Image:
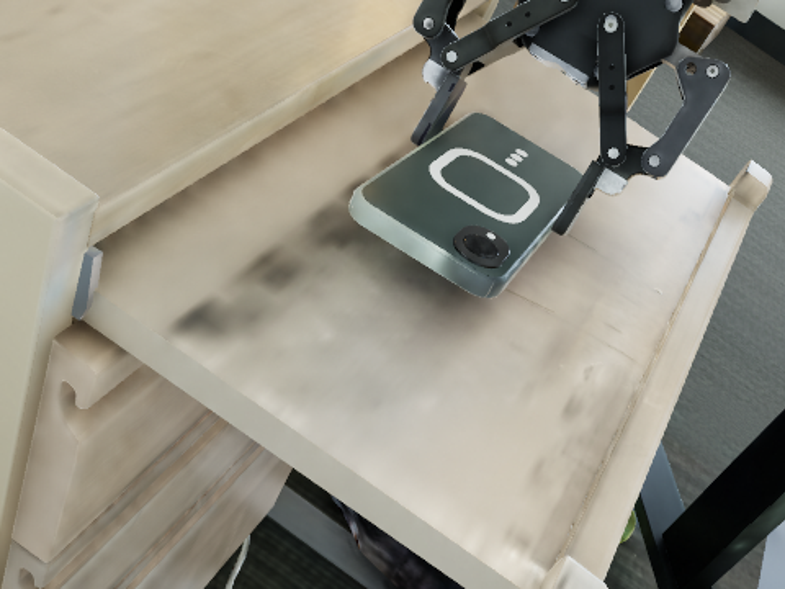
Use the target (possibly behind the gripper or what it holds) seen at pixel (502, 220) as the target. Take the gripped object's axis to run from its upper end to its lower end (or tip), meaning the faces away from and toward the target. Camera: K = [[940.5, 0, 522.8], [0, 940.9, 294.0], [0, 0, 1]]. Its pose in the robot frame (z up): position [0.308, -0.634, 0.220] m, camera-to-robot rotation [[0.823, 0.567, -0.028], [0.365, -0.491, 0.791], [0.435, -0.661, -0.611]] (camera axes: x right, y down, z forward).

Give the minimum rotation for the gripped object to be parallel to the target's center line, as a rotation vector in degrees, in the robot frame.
[6, 3, 0]

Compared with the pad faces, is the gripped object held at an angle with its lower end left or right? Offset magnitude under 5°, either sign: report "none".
none

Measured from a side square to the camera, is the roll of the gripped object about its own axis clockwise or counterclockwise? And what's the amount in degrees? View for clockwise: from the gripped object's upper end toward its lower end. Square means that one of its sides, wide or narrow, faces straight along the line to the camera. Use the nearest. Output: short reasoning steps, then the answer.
Across its lower end, its midline runs from [412, 161] to [543, 242]
Square to the camera, that would run from [407, 166] to [546, 237]
So it's rolled about 10° clockwise
=> 10° clockwise

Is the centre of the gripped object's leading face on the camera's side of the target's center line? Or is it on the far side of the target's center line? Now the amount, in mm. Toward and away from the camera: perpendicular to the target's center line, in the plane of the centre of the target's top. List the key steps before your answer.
Lower end at [477, 202], target at [502, 220]
Gap along the axis ≈ 15.1 mm
Pushed straight on, it lands at [464, 224]
Its miss has a component of 22.2 px towards the camera
Scale that way ≈ 1.17 px/mm
Offset = 22.2 / 1.17 = 19.0 mm
=> 19.0 mm to the camera's side

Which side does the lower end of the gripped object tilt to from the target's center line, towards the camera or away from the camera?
Towards

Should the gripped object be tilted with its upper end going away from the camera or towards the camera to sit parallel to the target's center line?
Towards

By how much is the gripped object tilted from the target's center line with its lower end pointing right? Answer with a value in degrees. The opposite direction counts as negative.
3

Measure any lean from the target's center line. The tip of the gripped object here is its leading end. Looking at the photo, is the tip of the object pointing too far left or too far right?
It's pointing too far right.

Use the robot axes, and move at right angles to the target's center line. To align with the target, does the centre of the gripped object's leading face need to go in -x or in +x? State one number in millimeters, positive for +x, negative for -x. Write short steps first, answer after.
Move right ≈ 15.2 mm, along [0.99, 0.13, 0.00]
Move away from the camera ≈ 18.9 mm, along [-0.13, 0.99, 0.00]
x: 15.2 × 0.99 + 18.9 × -0.13 = 12.6 mm
=> 12.6

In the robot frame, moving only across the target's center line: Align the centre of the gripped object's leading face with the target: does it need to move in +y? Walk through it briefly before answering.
Move right ≈ 15.2 mm, along [0.99, 0.13, 0.00]
Move away from the camera ≈ 18.9 mm, along [-0.13, 0.99, 0.00]
y: 15.2 × 0.13 + 18.9 × 0.99 = 20.7 mm
=> Yes

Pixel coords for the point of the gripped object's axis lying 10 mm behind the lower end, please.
[486, 185]

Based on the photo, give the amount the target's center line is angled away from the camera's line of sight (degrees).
55

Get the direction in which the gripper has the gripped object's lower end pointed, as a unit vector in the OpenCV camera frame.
[-0.42, 0.74, 0.52]

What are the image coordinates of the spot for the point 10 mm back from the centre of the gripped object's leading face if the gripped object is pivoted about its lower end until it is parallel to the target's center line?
[486, 186]
